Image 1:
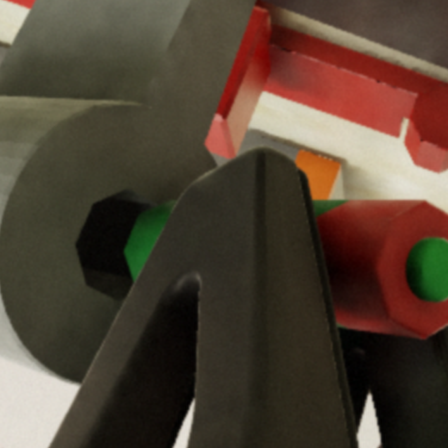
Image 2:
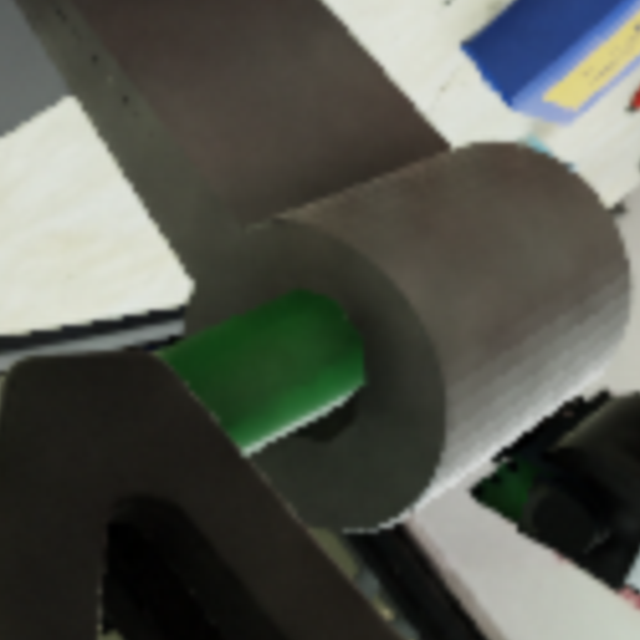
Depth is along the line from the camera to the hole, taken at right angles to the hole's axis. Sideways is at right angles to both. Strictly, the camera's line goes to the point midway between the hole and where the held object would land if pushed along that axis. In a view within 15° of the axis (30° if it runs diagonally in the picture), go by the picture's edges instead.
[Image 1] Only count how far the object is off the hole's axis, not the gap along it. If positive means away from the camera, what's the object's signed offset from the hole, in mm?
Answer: +6.3 mm
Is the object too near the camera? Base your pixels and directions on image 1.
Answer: No
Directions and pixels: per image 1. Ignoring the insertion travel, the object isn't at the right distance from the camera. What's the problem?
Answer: It's too far from the camera.
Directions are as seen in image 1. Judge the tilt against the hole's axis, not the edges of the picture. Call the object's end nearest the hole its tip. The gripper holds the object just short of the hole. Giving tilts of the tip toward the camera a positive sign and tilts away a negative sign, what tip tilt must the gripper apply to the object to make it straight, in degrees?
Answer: +8°
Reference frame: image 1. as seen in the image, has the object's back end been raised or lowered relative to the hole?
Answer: it's been raised.
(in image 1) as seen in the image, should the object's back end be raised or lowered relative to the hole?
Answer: it should be lowered.
